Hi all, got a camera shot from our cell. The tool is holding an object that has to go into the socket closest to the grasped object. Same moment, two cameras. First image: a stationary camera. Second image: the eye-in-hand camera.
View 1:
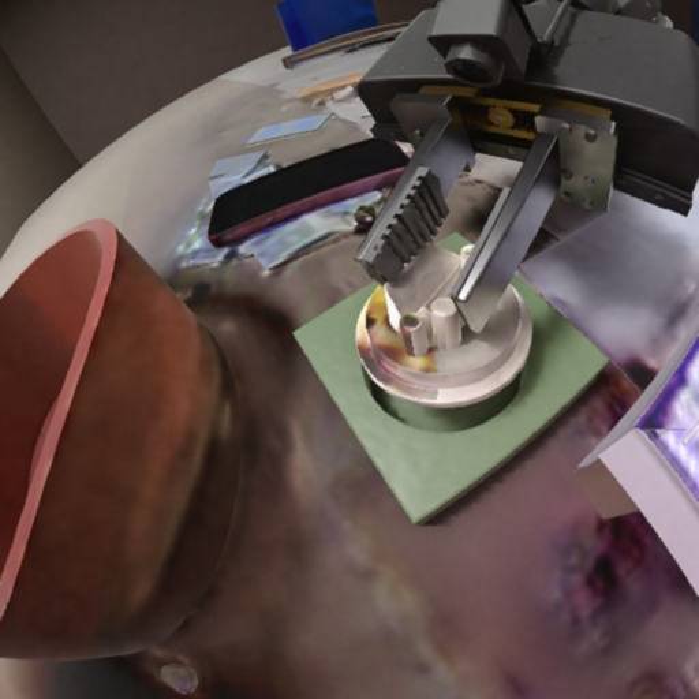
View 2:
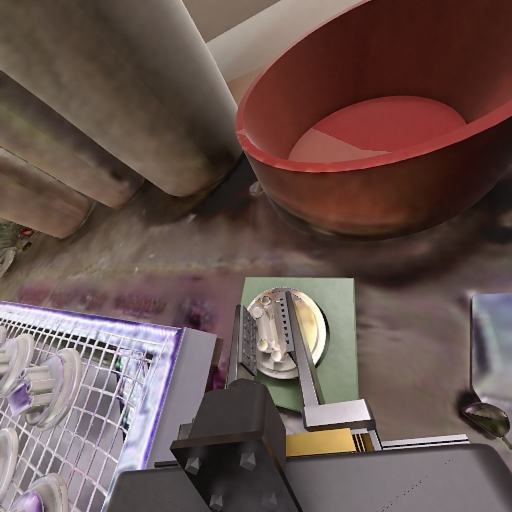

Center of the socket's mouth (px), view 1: (443, 350)
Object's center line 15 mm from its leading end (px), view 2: (277, 327)
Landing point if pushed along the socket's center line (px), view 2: (286, 332)
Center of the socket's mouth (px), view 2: (286, 331)
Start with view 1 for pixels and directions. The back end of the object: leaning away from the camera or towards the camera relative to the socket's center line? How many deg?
4° away
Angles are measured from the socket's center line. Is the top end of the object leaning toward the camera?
No
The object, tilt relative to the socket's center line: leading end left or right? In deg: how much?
1° right
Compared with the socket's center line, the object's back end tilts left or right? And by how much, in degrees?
1° left
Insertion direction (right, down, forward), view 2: [0.40, 0.44, 0.81]
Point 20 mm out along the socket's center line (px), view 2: (279, 327)
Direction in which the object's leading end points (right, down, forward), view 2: [0.34, 0.41, 0.85]
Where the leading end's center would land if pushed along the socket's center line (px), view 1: (445, 348)
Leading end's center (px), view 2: (281, 329)
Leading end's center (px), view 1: (443, 329)
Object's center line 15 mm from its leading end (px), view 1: (441, 302)
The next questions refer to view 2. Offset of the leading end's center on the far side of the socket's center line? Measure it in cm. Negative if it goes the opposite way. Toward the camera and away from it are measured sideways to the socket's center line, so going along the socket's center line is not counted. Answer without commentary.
-0.1
